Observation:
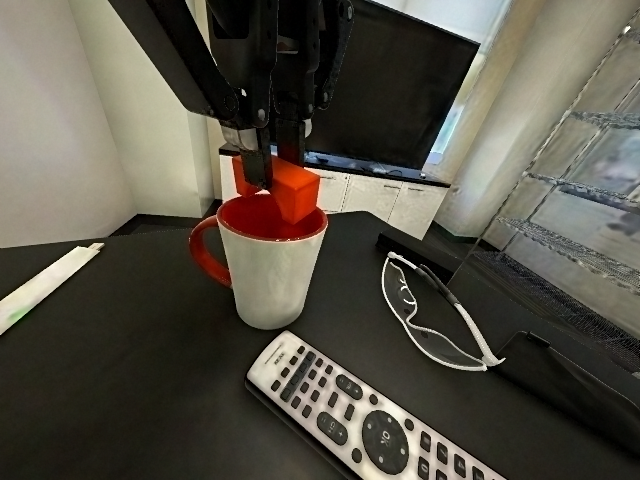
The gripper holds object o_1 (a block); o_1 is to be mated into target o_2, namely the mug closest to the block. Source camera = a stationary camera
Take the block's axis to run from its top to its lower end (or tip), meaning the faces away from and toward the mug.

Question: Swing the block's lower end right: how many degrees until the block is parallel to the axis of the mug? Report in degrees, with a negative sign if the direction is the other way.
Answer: -2.7
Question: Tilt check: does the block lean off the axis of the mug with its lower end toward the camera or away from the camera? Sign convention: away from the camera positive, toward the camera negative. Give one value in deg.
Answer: 11.3
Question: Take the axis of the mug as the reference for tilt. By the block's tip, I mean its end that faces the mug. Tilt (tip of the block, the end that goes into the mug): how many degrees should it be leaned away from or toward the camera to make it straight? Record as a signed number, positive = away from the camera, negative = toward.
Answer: -11.3°
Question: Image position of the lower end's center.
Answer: (276, 201)
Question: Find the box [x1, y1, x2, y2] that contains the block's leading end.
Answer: [236, 182, 316, 226]
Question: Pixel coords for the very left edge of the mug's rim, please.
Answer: (222, 207)
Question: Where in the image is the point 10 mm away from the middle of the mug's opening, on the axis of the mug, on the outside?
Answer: (276, 200)
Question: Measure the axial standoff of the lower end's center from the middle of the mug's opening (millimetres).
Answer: 9.6 mm
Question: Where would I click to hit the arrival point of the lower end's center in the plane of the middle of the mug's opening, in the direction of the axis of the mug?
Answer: (275, 212)
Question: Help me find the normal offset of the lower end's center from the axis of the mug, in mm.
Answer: 0.5 mm
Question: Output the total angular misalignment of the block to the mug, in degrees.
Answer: 11.6 degrees
